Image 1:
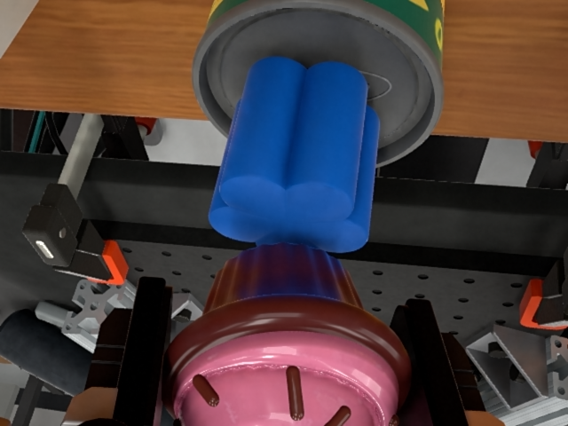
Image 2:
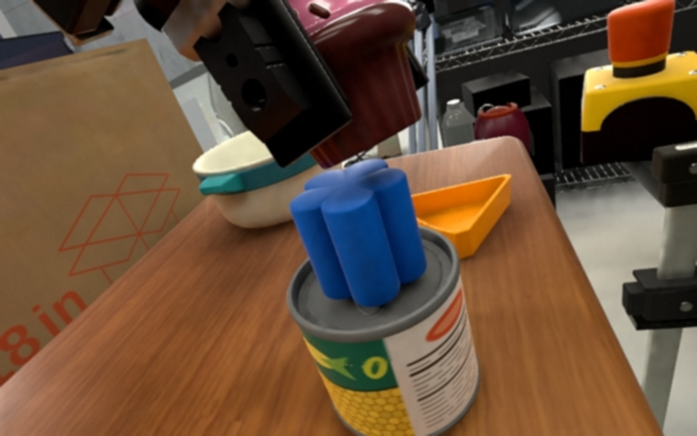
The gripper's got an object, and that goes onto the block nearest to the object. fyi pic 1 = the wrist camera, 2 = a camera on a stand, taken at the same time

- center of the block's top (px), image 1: [286, 224]
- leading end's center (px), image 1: [282, 289]
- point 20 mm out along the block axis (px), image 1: [272, 303]
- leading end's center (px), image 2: [372, 144]
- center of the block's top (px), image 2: [345, 183]
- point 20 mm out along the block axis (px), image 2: [326, 123]
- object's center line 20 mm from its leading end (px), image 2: [340, 82]
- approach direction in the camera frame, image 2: [0.28, 0.85, 0.44]
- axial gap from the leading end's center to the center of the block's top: 11.0 mm
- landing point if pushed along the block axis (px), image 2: [381, 177]
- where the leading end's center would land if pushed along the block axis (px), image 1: [289, 248]

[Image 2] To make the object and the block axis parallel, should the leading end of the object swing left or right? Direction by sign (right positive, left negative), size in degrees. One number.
-11

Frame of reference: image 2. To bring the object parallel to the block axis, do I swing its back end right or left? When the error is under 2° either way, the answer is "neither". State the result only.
right

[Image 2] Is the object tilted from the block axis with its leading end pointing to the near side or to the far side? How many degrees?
near side, 16°

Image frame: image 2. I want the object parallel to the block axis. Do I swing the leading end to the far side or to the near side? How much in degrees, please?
far side, 16°

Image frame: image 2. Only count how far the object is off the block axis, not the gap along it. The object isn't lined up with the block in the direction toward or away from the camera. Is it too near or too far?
Too near

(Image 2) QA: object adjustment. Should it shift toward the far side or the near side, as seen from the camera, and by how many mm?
Far side, 3.8 mm

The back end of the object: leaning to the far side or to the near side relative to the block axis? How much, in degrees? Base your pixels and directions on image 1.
near side, 17°

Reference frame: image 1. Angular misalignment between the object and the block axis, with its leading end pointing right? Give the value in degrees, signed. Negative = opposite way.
-9

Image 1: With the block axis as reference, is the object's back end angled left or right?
right
